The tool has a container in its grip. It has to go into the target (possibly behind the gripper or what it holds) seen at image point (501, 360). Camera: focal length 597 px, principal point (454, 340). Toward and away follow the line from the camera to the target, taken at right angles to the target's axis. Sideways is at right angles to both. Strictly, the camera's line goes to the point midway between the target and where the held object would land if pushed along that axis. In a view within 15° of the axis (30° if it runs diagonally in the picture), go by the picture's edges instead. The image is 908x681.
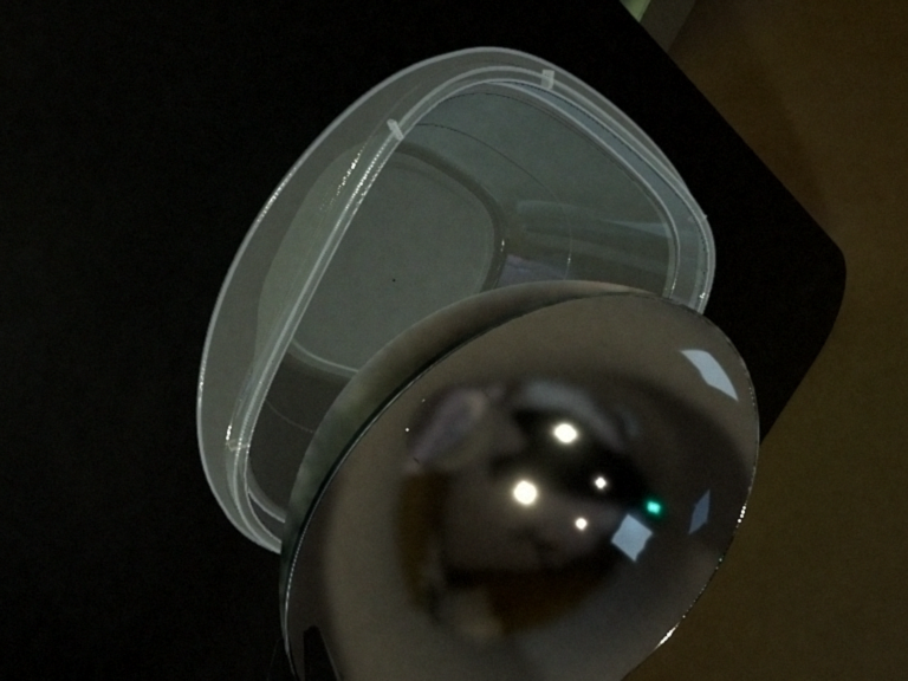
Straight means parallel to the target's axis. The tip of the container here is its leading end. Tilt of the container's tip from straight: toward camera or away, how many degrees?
Away, 9°
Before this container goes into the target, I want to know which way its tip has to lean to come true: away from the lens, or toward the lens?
Toward the lens
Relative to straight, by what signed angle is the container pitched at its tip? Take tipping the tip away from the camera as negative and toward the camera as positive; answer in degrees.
-9°
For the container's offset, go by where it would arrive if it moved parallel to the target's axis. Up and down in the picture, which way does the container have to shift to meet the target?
Up
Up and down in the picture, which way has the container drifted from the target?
Down
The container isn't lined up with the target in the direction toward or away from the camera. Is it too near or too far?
Too near
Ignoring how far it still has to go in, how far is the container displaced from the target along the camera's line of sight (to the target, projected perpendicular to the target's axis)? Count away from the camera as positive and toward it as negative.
-1 mm
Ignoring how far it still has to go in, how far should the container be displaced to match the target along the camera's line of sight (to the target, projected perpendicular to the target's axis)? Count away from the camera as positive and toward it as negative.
+1 mm
